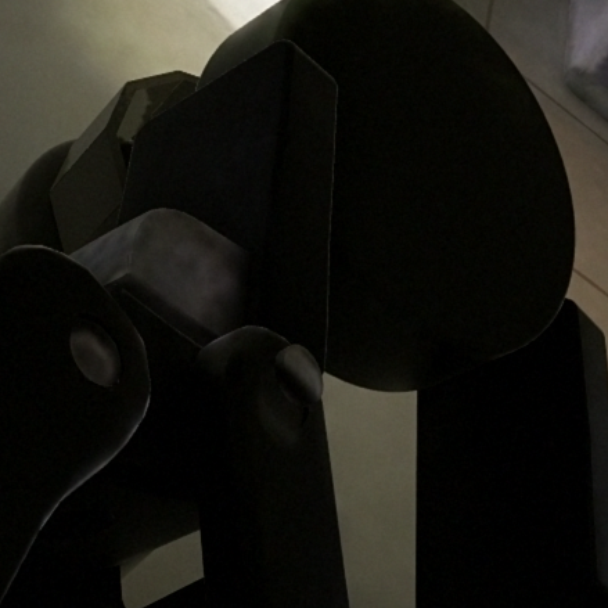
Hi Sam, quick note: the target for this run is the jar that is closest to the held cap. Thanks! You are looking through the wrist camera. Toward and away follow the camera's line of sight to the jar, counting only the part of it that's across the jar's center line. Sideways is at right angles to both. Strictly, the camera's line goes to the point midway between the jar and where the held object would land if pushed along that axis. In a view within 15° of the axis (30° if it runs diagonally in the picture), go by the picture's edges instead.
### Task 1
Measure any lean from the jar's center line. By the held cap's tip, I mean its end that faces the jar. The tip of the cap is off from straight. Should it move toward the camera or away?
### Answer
toward

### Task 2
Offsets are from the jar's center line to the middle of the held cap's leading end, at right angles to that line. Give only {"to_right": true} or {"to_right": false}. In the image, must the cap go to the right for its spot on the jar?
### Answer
{"to_right": false}

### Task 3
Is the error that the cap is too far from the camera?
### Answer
No

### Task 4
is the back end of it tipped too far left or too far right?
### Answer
right
